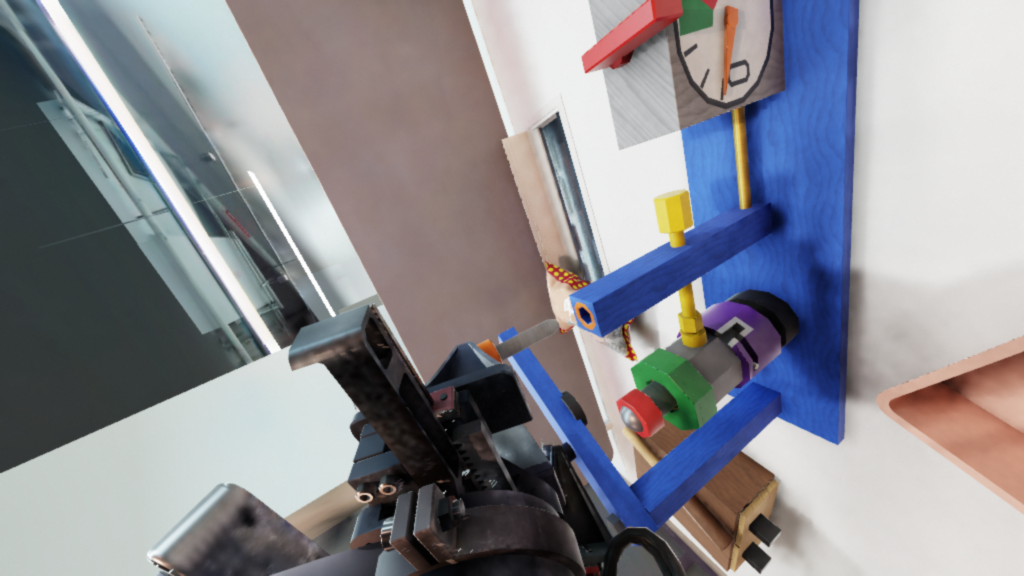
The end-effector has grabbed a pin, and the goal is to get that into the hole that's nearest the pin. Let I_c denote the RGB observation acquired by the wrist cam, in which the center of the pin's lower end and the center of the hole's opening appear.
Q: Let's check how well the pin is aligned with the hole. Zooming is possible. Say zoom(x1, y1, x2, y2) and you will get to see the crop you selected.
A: zoom(510, 260, 630, 380)
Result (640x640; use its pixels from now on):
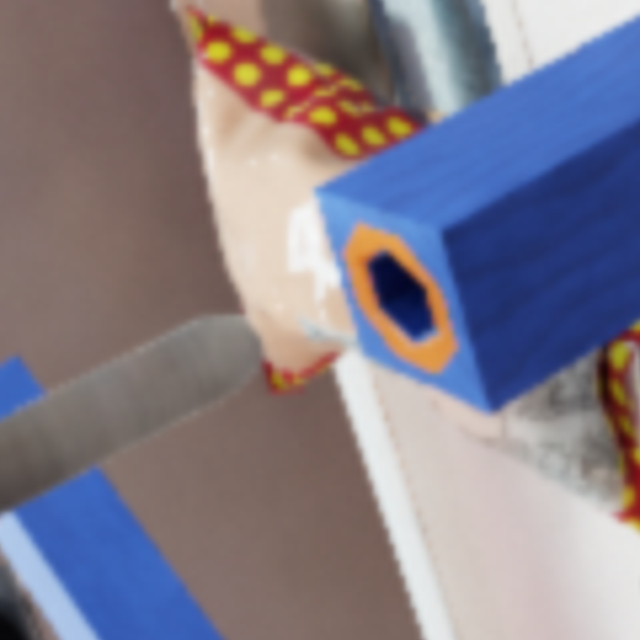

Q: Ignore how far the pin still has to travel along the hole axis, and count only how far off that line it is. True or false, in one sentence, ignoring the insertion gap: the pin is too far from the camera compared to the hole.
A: False, it is not too far from the camera.

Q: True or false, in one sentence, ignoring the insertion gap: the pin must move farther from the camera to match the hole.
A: True, it must move farther from the camera.

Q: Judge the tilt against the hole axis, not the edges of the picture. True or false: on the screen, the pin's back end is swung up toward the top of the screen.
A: True
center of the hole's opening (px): (397, 298)
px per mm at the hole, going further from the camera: 3.7
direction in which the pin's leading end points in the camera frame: [0.88, -0.40, 0.27]
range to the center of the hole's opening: 21.0 cm
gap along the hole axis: 2.11 cm
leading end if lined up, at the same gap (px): (264, 375)
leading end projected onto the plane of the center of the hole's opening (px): (386, 262)
